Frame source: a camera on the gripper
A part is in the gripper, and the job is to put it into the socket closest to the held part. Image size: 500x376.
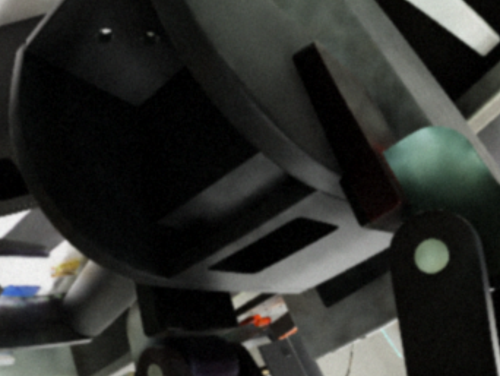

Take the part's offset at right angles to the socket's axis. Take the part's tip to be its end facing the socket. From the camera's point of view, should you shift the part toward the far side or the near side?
The far side

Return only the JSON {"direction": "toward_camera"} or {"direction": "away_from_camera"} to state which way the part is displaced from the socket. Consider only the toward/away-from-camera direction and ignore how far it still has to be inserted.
{"direction": "toward_camera"}

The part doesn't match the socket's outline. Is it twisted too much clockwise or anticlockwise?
clockwise

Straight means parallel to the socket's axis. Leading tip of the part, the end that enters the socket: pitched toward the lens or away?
Away

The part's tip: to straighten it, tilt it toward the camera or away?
Toward, by 8°.

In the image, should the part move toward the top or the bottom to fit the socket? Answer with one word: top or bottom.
bottom

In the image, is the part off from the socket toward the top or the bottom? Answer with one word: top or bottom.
top

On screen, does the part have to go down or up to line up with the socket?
Down

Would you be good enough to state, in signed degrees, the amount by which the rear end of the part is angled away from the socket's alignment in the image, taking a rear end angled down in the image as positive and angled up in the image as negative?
-11°

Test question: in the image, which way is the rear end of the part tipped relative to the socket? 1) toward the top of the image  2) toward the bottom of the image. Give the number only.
1

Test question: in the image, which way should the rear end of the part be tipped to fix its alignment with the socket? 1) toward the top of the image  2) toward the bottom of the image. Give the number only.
2
